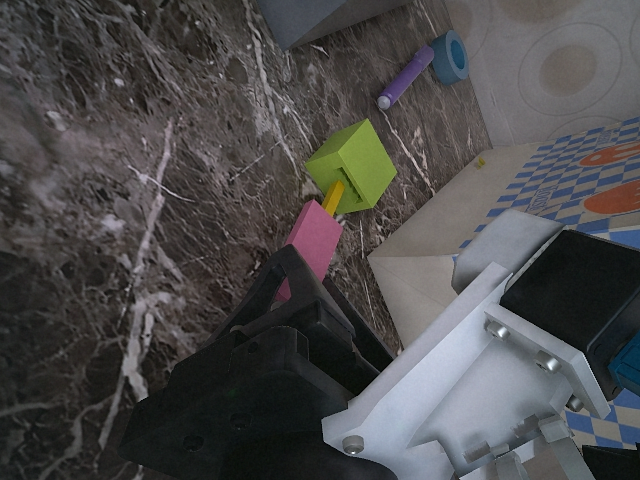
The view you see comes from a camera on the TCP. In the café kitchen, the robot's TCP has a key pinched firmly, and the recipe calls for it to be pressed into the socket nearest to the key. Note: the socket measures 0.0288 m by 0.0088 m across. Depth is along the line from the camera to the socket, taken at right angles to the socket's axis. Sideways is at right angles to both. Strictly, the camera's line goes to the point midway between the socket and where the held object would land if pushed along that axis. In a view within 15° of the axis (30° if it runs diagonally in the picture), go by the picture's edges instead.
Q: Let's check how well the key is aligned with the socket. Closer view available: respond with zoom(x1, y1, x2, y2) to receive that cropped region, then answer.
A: zoom(230, 120, 400, 290)
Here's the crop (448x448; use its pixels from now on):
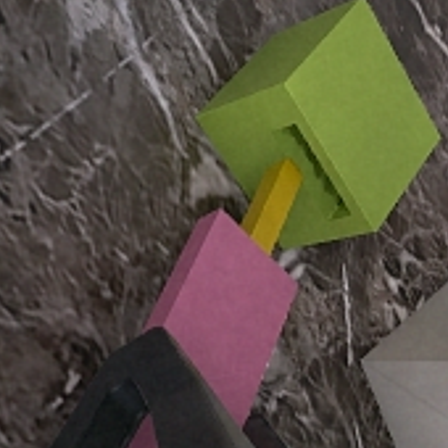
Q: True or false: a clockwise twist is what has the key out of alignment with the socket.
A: False
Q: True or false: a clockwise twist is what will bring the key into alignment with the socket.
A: True
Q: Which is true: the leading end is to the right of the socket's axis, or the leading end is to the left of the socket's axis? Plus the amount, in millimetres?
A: 6.0 mm left
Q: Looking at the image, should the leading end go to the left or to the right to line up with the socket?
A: Right
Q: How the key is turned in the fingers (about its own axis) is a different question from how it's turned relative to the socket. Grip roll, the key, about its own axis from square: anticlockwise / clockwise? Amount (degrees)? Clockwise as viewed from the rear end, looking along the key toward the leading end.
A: 6° anticlockwise
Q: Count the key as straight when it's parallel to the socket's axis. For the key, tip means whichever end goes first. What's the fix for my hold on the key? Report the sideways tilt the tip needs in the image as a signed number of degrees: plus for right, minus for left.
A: 11°
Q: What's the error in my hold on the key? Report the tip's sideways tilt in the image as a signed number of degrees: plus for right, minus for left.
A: -11°
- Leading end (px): (288, 165)
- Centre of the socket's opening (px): (311, 174)
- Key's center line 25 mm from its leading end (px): (258, 233)
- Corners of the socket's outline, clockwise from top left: (270, 131), (295, 123), (352, 215), (326, 221)
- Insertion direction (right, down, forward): [0.50, -0.67, 0.55]
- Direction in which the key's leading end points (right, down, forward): [0.32, -0.75, 0.57]
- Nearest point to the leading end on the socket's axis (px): (309, 177)
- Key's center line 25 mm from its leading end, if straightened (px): (239, 225)
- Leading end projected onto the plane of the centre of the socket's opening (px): (290, 162)
